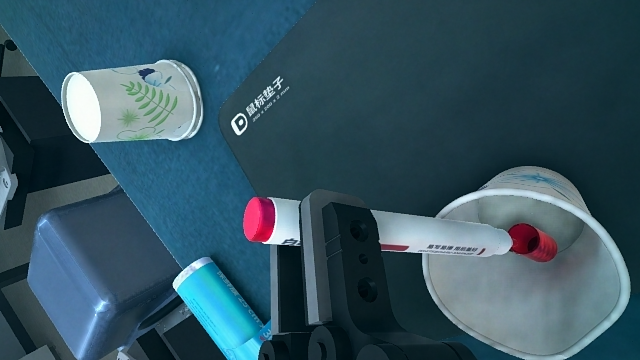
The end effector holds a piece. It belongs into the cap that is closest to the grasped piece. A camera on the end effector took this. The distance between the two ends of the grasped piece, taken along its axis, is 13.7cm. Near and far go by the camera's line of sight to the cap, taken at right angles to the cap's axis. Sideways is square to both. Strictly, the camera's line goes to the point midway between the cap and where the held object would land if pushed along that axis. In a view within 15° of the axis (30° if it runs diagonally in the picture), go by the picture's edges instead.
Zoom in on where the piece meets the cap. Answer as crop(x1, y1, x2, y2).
crop(450, 180, 550, 280)
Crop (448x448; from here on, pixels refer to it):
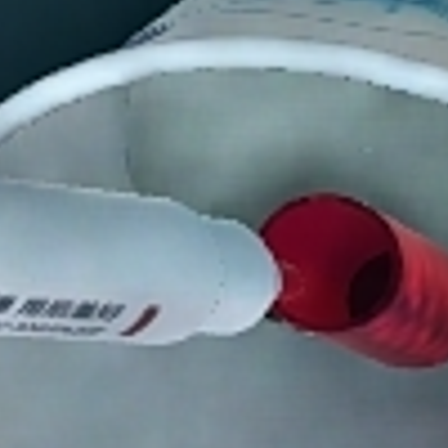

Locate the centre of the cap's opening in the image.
(324, 262)

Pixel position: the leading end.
(291, 282)

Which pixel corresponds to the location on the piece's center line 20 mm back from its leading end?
(180, 272)

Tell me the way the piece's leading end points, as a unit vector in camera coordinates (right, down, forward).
[0.84, 0.14, 0.52]

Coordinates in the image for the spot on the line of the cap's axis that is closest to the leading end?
(301, 251)

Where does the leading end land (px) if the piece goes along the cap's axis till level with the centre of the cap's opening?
(314, 293)

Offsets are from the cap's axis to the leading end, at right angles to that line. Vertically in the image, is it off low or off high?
Low

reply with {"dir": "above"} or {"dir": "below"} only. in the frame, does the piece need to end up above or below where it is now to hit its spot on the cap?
{"dir": "above"}

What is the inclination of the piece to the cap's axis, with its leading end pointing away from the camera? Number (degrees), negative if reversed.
-8.3

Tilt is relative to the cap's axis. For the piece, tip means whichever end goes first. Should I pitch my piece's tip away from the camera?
Yes.
